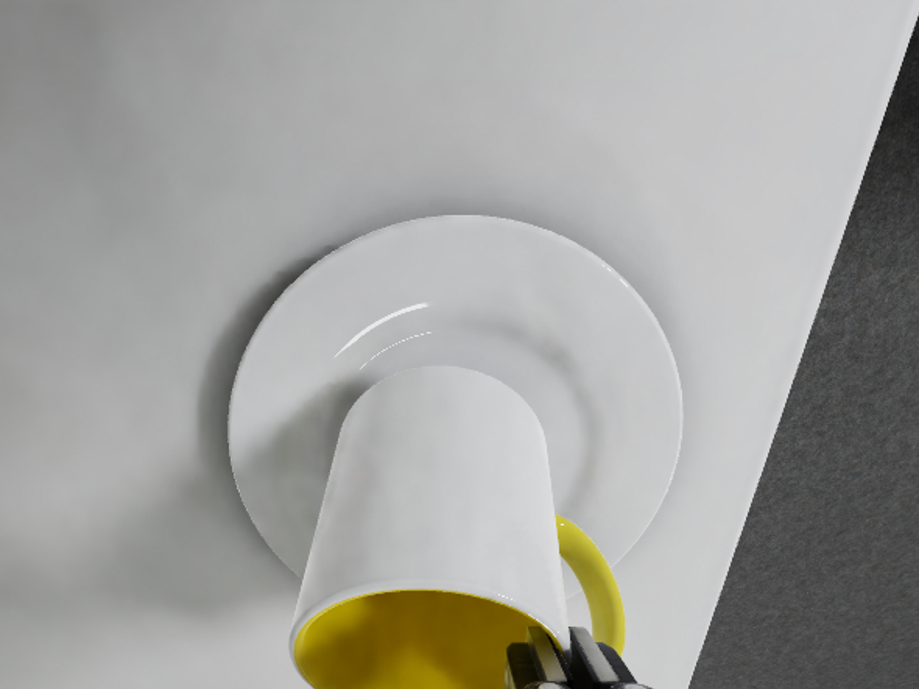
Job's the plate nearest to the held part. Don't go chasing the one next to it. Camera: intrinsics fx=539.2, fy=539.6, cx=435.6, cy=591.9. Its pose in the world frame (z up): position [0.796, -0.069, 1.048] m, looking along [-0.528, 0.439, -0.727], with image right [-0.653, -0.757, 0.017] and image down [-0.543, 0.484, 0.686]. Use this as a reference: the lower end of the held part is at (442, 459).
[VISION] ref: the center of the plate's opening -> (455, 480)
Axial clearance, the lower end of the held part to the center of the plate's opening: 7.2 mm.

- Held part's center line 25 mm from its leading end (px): (439, 502)
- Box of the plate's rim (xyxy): [240, 235, 671, 623]
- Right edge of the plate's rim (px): (667, 465)
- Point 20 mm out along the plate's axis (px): (457, 507)
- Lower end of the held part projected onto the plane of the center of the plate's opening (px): (441, 450)
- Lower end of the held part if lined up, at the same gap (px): (455, 490)

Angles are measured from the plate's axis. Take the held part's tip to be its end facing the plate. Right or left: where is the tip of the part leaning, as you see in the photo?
right

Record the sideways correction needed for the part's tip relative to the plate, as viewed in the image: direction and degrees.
Left, 4°

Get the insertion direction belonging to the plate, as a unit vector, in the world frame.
[0.00, 0.00, -1.00]

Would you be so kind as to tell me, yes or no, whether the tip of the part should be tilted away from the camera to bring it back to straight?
Yes

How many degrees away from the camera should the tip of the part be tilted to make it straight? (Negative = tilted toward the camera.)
9°

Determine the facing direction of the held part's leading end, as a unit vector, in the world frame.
[0.08, -0.15, -0.98]

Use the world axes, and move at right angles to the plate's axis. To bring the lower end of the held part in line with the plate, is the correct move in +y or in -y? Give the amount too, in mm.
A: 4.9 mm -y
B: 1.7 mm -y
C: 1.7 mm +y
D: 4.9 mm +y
D

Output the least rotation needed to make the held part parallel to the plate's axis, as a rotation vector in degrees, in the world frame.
[9, 5, 0]

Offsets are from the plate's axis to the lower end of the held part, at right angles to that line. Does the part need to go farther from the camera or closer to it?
Farther from the camera, by 14.9 mm.

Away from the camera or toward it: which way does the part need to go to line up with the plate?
away

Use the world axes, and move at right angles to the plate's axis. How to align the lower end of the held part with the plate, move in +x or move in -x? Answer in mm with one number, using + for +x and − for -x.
-14.9
